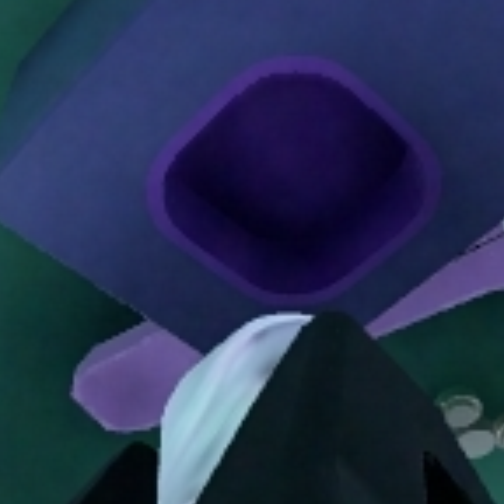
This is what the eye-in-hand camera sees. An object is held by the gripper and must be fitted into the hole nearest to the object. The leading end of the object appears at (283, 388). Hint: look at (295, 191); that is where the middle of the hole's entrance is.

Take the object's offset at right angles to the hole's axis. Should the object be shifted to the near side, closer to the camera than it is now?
Yes
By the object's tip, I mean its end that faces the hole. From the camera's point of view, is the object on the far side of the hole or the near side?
The far side
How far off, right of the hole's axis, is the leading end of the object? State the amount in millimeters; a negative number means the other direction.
-3.3
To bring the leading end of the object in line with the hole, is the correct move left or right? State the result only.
Right
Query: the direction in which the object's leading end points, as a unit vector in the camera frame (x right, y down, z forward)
[0.01, -0.73, 0.68]
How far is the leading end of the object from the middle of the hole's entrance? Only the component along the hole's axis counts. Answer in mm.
17.5 mm
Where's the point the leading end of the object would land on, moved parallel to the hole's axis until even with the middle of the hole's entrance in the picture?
(272, 273)
